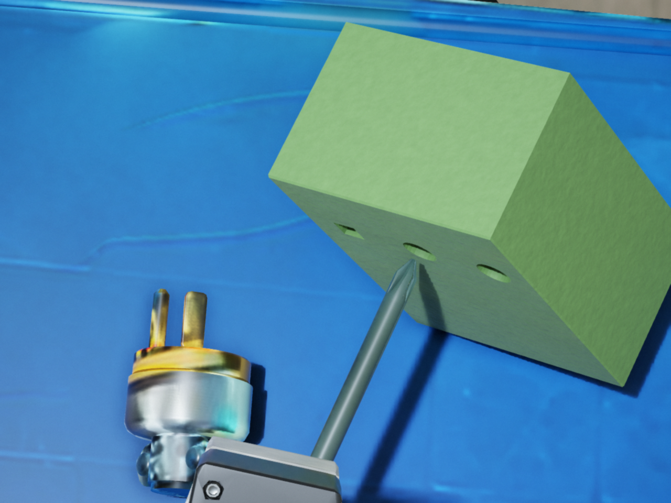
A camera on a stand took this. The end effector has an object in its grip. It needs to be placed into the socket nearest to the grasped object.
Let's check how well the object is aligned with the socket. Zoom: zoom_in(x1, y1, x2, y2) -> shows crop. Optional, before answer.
zoom_in(340, 220, 470, 350)
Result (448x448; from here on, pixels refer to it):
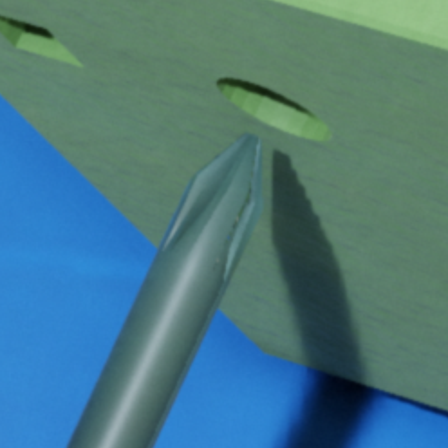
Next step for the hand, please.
It's lined up and straight, so guide it straight in.
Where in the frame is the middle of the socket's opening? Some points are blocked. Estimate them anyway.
(274, 109)
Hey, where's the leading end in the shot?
(253, 136)
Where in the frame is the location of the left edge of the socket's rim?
(216, 81)
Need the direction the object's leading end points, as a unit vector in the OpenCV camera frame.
[0.41, -0.88, 0.23]
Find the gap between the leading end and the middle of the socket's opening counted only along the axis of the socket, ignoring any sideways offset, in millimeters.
2.7 mm
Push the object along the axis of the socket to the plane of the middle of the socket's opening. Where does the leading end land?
(268, 106)
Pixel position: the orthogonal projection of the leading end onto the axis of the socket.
(259, 139)
